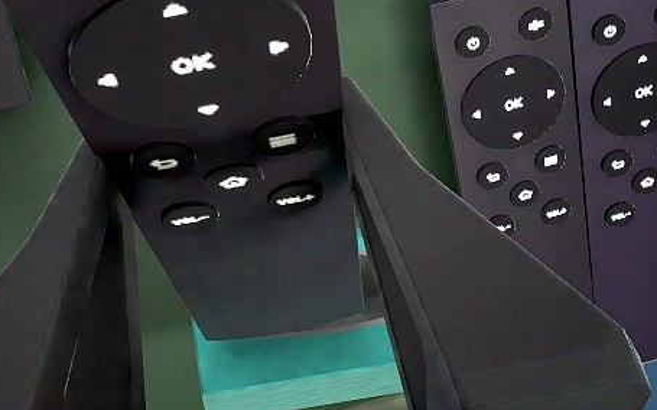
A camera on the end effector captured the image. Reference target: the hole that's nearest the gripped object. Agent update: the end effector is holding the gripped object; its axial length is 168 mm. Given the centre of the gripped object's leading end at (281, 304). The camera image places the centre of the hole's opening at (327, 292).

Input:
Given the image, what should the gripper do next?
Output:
Tilt the gripped object's rear end 8 degrees to the right, pivoting on its leading end. Move the gripped object 12 mm to the right and 9 mm further from the camera. Then slide it straight in.
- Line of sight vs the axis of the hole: 18 degrees
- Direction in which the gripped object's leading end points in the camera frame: [0.14, 0.52, 0.84]
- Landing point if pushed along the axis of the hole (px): (280, 317)
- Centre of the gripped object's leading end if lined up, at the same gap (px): (330, 279)
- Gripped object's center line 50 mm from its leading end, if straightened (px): (287, 237)
